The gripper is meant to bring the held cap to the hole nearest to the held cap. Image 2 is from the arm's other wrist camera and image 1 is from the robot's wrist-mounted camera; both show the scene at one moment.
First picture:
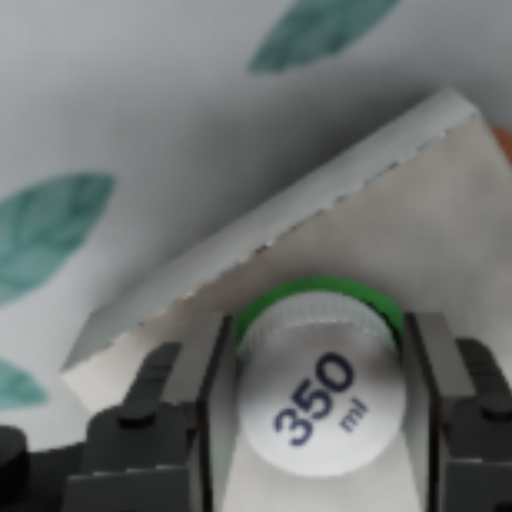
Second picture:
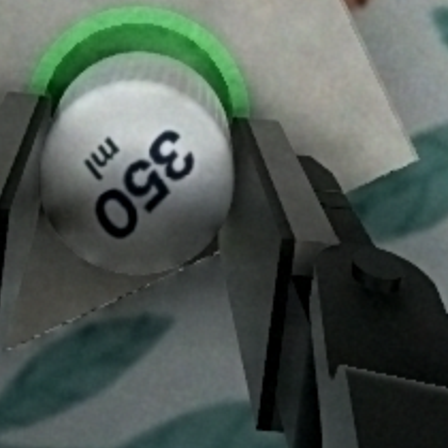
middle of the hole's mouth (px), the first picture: (322, 373)
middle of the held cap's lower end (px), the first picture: (317, 367)
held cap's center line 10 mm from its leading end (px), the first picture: (320, 390)
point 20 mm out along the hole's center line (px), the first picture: (327, 426)
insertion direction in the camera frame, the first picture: [-0.08, -0.31, 0.95]
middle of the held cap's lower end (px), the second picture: (140, 139)
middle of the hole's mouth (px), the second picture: (137, 119)
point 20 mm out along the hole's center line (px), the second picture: (132, 170)
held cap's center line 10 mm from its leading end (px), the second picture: (137, 166)
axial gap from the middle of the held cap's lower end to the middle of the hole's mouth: 2.3 mm
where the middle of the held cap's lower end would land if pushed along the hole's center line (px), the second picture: (140, 133)
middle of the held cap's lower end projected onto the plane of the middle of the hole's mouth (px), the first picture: (317, 361)
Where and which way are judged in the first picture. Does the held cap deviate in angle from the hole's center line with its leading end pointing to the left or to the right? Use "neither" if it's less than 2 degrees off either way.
neither
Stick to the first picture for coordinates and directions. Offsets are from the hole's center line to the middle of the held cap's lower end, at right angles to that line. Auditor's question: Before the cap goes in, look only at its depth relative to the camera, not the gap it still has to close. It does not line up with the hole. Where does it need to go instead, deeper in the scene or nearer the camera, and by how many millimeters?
Deeper in the scene, 2.5 mm
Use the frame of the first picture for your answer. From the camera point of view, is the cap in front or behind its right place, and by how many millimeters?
In front, 2.5 mm
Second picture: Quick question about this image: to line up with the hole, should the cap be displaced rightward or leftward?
It should be displaced leftward.
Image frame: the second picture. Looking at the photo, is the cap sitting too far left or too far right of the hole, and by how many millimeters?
Too far right, 0.8 mm
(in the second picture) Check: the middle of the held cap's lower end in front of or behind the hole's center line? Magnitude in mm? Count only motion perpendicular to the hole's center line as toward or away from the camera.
behind, 2.4 mm
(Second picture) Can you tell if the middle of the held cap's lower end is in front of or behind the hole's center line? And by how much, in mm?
behind, 2.4 mm
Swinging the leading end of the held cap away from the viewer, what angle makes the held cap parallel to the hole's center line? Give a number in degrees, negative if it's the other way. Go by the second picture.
2
